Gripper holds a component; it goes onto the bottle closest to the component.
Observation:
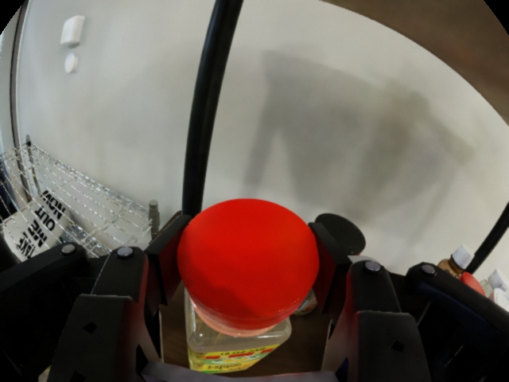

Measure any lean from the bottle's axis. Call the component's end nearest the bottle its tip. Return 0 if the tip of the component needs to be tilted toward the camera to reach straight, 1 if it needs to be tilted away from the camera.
0

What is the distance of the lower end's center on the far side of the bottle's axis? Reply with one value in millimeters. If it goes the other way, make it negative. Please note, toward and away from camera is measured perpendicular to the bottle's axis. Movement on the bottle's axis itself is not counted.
-0.7

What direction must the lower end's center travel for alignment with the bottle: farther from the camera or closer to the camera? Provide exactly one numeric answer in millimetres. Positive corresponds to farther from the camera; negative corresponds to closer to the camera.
0.7
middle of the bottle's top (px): (240, 288)
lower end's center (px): (247, 270)
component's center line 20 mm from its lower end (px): (249, 245)
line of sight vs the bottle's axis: 33°
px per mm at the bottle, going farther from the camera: 1.6
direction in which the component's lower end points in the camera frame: [-0.05, 0.77, 0.64]
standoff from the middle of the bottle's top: 17.3 mm
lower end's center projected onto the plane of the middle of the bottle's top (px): (240, 289)
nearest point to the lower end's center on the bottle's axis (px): (247, 269)
